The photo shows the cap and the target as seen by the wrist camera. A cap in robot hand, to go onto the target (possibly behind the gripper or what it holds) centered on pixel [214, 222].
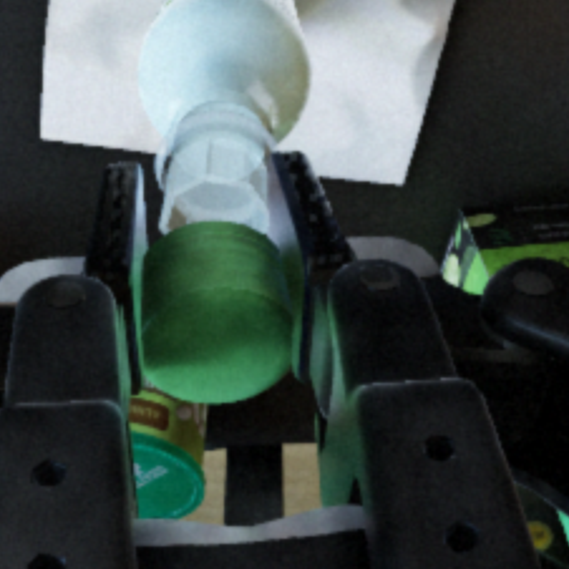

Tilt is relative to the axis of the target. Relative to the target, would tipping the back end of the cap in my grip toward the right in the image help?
No
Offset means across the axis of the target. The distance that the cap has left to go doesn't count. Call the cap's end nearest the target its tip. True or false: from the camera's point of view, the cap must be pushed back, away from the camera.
False
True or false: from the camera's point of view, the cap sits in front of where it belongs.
False
